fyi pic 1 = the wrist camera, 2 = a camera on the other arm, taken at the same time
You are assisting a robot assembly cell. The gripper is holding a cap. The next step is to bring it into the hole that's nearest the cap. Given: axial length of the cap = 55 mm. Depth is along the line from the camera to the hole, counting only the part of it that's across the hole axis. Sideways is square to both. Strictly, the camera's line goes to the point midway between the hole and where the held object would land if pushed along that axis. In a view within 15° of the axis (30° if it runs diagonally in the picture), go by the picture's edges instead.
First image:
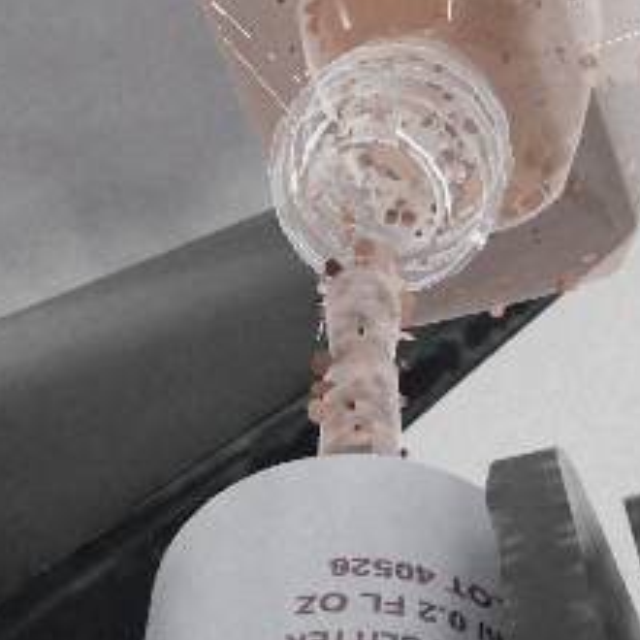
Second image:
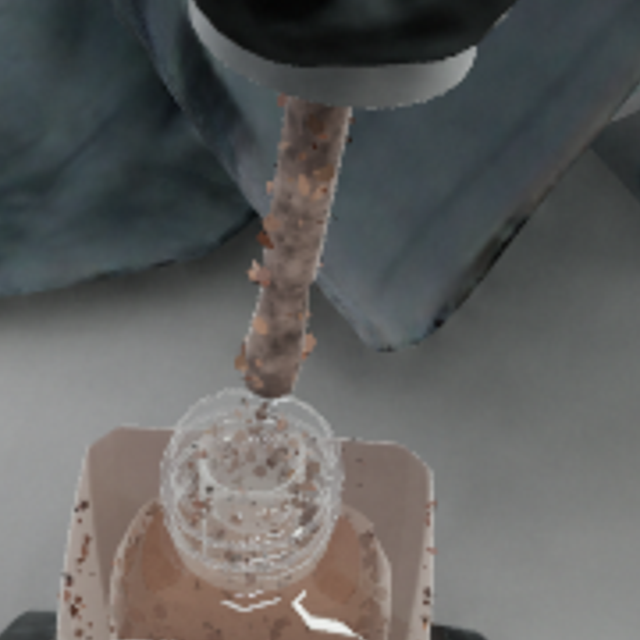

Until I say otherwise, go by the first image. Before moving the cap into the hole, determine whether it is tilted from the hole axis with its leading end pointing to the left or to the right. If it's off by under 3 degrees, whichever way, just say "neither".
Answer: left
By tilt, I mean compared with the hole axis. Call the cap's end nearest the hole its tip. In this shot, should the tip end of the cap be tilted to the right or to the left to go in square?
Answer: It should be tilted to the right.
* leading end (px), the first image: (363, 264)
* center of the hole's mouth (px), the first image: (373, 202)
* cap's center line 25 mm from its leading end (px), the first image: (355, 609)
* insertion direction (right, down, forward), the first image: [0.23, -0.53, 0.82]
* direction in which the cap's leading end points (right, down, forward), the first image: [0.04, -0.56, 0.83]
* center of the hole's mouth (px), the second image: (252, 449)
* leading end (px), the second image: (263, 385)
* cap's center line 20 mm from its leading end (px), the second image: (311, 109)
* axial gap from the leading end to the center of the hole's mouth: 5.9 mm
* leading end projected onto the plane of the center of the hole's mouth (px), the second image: (261, 442)
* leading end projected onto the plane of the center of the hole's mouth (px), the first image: (387, 209)
